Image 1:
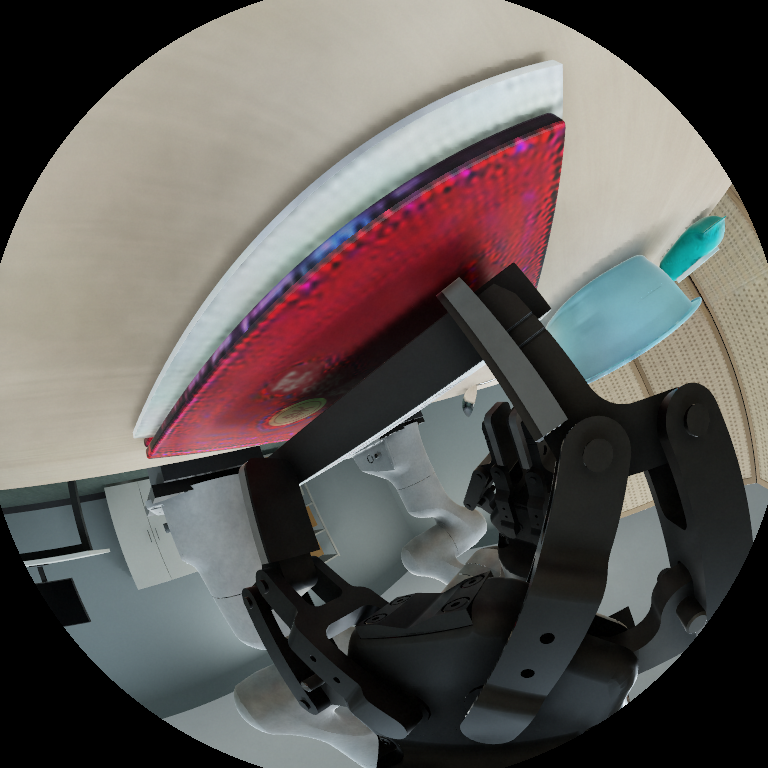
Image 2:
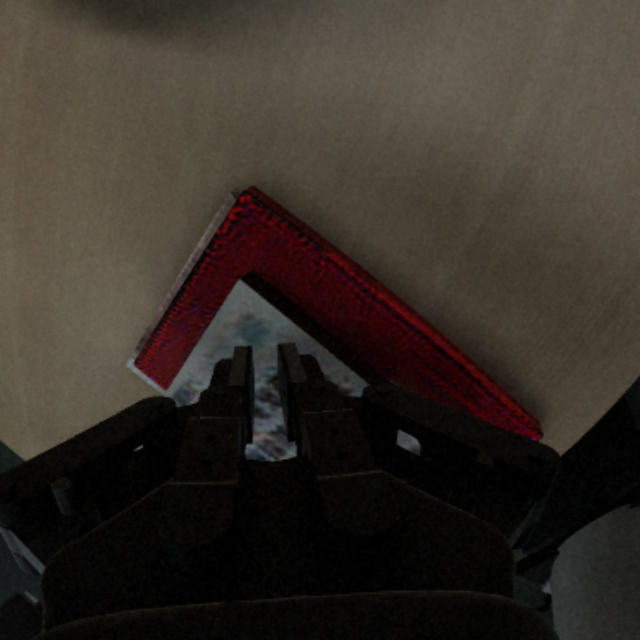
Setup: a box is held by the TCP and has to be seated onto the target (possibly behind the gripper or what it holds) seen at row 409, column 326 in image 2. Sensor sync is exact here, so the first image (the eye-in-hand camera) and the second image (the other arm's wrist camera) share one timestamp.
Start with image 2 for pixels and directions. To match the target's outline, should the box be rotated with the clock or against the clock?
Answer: with

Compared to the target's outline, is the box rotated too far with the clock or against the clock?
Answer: against

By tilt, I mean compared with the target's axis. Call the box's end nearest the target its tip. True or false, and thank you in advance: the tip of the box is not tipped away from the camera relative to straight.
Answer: False

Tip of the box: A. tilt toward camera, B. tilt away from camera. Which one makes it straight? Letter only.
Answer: A

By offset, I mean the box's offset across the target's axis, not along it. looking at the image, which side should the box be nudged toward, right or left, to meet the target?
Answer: right

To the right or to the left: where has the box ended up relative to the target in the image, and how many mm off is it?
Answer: To the left, 6.8 mm

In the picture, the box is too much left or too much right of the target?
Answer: Too much left

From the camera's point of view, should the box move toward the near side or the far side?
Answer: Toward the far side.

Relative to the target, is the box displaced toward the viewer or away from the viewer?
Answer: Toward the viewer

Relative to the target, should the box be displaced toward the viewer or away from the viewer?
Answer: Away from the viewer
